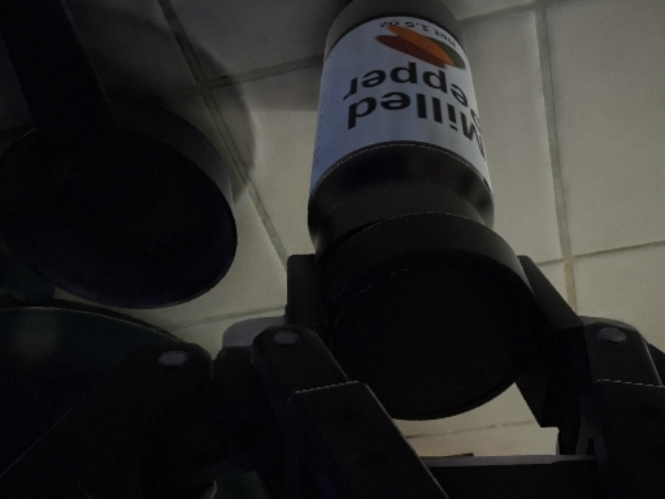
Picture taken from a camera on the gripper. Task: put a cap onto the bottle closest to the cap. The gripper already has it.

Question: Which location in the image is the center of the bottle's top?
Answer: (402, 285)

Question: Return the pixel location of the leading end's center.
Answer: (419, 301)

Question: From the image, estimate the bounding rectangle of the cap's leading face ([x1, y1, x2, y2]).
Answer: [313, 211, 524, 377]

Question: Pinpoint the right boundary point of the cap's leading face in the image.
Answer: (524, 290)

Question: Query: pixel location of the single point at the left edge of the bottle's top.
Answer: (312, 289)

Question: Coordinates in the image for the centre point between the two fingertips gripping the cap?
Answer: (404, 291)

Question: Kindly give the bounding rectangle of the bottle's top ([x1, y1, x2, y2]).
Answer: [312, 217, 493, 343]

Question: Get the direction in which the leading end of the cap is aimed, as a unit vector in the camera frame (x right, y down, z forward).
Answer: [-0.05, -0.57, 0.82]

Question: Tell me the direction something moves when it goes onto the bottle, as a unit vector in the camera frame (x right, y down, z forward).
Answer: [0.04, -0.69, 0.73]

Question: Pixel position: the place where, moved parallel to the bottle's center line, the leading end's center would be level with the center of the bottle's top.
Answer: (417, 278)

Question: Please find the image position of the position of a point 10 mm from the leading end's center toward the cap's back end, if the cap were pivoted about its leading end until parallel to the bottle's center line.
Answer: (421, 337)

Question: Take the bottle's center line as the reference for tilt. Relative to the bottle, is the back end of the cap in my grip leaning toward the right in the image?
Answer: Yes

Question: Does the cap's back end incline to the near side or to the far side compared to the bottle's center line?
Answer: Near side

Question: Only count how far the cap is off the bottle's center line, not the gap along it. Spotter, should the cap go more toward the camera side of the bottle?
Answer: No

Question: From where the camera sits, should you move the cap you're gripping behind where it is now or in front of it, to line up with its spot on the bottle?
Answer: Behind

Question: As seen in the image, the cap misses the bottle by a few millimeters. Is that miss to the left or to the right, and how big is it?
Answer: To the right, 3.4 mm

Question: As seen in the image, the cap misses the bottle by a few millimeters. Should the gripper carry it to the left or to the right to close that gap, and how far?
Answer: To the left, 3.4 mm
